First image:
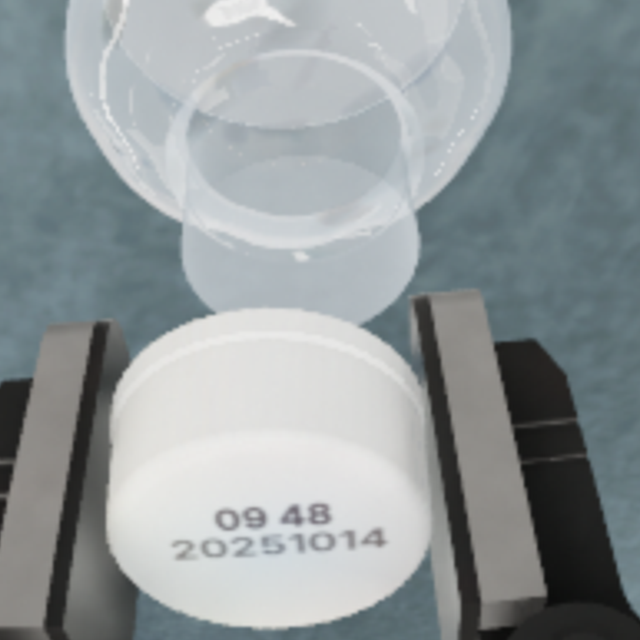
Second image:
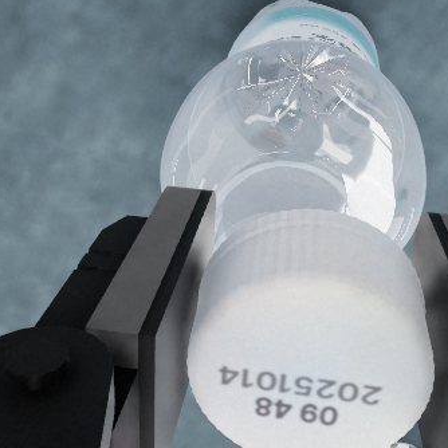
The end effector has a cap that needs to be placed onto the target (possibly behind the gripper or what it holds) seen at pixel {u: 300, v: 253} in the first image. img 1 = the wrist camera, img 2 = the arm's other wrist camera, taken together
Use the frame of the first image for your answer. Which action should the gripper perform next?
Shift the cap 0.0038 m right and 0.0067 m to the near side. Then slide it straight on.
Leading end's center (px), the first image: (268, 423)
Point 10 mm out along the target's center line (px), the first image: (304, 319)
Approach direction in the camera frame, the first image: [-0.01, -0.69, 0.72]
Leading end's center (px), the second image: (308, 307)
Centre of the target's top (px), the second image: (280, 278)
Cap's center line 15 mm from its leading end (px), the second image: (307, 382)
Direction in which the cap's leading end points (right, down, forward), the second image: [0.12, -0.44, 0.89]
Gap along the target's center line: 0.0173 m
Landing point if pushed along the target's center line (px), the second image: (310, 247)
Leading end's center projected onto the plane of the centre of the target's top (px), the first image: (266, 301)
